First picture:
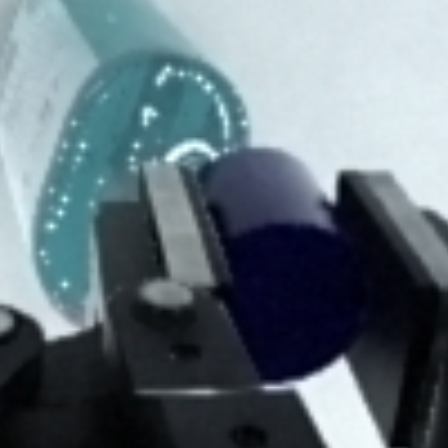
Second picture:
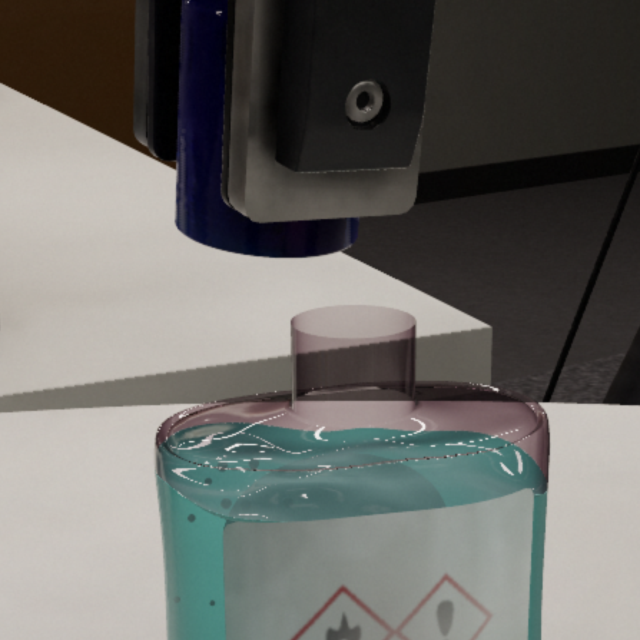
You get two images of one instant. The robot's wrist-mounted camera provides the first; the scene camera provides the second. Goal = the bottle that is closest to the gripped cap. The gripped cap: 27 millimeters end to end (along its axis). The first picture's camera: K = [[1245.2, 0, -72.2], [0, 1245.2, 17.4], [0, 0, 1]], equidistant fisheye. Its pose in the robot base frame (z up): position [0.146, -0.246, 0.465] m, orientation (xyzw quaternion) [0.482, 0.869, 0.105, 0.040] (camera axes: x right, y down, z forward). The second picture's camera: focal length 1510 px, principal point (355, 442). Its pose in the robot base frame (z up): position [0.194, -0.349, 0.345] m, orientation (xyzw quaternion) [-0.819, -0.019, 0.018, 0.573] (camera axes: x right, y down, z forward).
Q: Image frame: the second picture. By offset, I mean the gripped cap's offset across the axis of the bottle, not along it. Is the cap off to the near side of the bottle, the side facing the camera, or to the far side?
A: far

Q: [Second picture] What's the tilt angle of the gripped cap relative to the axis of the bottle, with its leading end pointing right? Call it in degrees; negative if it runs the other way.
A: -5.8

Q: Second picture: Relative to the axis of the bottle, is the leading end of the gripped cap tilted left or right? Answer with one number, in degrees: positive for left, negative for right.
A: +5.8

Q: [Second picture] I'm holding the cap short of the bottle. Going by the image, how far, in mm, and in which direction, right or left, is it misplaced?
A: 10.4 mm, left

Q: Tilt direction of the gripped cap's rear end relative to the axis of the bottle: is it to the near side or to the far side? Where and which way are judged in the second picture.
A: Near side
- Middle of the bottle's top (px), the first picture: (146, 208)
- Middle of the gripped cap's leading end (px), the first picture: (250, 217)
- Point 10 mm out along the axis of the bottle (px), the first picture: (159, 233)
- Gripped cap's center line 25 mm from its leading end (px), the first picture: (279, 302)
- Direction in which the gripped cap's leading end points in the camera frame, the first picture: [0.09, -0.27, 0.96]
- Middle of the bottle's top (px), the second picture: (355, 404)
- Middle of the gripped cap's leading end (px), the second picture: (266, 230)
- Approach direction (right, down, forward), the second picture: [0.01, 0.94, 0.34]
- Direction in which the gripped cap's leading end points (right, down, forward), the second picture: [-0.10, 0.90, 0.42]
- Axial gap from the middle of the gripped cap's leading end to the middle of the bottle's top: 20.3 mm
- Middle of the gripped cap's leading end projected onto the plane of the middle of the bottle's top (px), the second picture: (270, 388)
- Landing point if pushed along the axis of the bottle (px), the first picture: (215, 170)
